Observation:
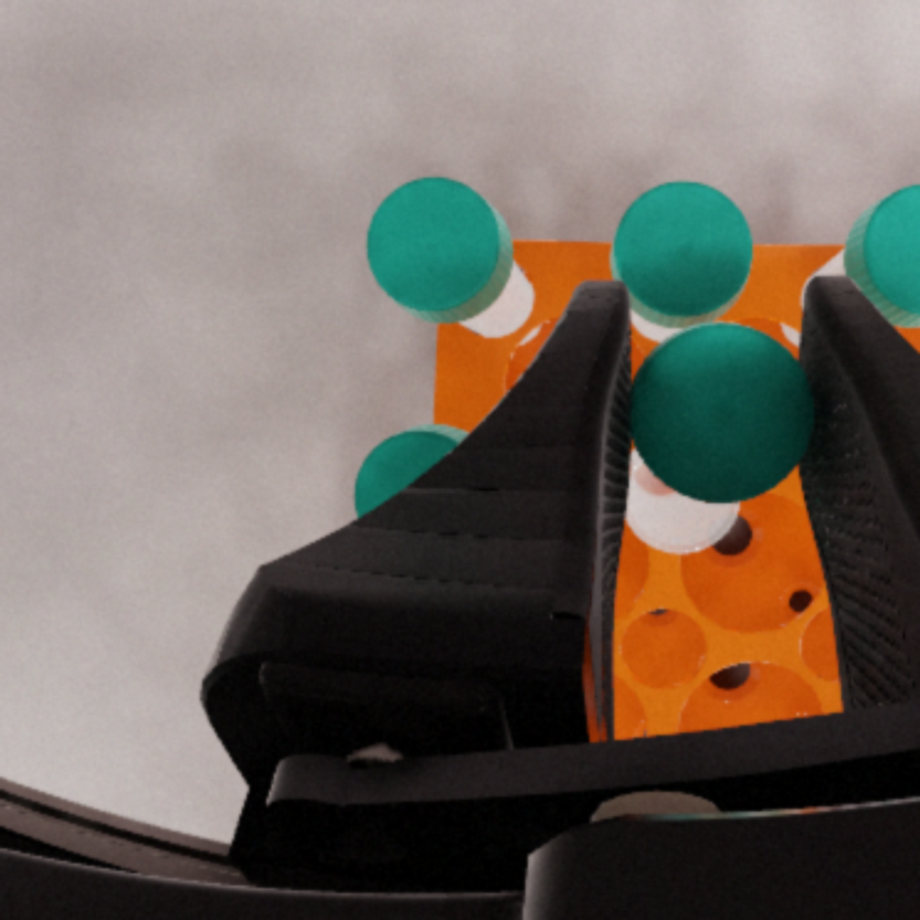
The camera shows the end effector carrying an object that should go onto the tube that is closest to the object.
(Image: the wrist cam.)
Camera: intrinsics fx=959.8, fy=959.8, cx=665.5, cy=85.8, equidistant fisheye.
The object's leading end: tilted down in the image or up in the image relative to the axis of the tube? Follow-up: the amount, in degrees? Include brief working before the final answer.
Leading end at (718, 410)
10 mm back along its center line: (722, 413)
If it were straight, that would be at (726, 410)
The difference has a component of 3.4 px down in the image
At about 9.1 px/mm, that's 3.4 / 9.1 = 0.4 mm
Its rear end leans asin(0.4 / 10) = 2° that way, so its leading end points up in the image
Answer: Up, 2 degrees
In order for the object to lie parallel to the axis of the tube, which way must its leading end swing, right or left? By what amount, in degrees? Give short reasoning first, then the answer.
Leading end at (718, 410)
10 mm back along its center line: (722, 413)
If it were straight, that would be at (726, 410)
The difference has a component of 3.3 px left
At about 9.23 px/mm, that's 3.3 / 9.23 = 0.4 mm
Its rear end leans asin(0.4 / 10) = 2° that way, so its leading end points right
Answer: Left, 2 degrees
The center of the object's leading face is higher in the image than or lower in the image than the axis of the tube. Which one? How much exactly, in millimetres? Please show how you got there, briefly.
Leading end at (718, 410), tube at (681, 496)
Gap along the axis ≈ 20.2 mm
Pushed straight on, it lands at (705, 412)
Its miss has a component of 83.8 px up in the image
Scale that way ≈ 7.08 px/mm
Offset = 83.8 / 7.08 = 11.8 mm
Answer: Higher, 11.8 mm
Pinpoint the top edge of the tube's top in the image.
(681, 437)
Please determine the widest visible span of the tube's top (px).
120 px
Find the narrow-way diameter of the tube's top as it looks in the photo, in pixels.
114 px
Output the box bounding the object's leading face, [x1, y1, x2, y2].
[627, 322, 807, 498]
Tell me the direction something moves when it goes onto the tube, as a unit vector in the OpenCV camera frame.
[-0.03, 0.34, 0.94]
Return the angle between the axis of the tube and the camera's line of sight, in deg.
5 degrees
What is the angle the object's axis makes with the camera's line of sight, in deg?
3 degrees
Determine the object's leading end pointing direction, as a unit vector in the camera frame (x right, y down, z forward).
[0.00, 0.30, 0.95]
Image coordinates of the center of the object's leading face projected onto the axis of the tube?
(689, 509)
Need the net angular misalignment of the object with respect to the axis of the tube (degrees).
3 degrees
